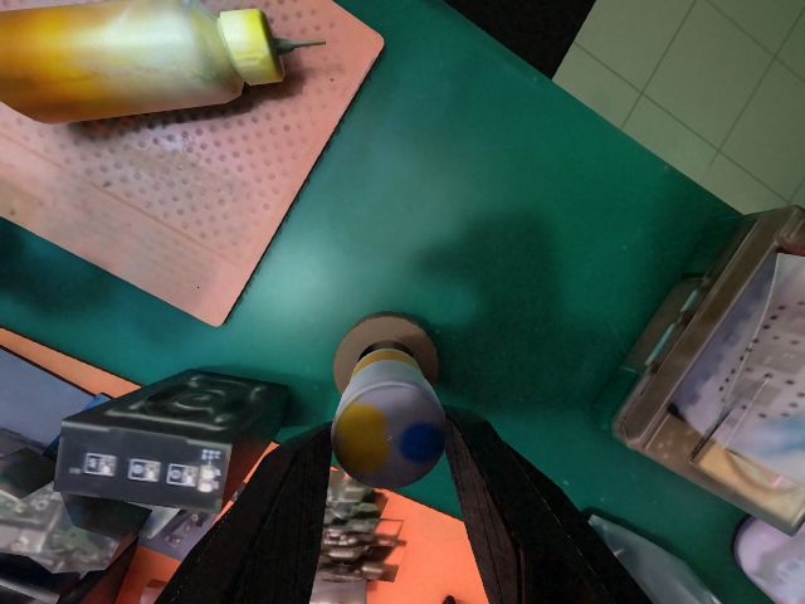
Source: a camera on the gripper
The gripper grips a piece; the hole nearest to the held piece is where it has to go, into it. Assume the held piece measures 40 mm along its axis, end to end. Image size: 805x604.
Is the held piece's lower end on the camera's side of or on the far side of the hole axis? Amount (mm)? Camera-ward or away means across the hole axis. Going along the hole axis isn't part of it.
Camera's side, 3.7 mm

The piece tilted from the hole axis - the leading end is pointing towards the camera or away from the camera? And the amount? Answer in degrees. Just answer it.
Away, 1°

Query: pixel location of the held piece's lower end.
(386, 381)

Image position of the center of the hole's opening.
(386, 368)

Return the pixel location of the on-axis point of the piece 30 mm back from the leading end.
(387, 420)

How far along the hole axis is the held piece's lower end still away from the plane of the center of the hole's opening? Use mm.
25.0 mm

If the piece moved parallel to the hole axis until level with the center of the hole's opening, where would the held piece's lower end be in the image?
(386, 362)

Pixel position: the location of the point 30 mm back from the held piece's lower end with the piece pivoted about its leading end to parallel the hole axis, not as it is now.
(387, 422)
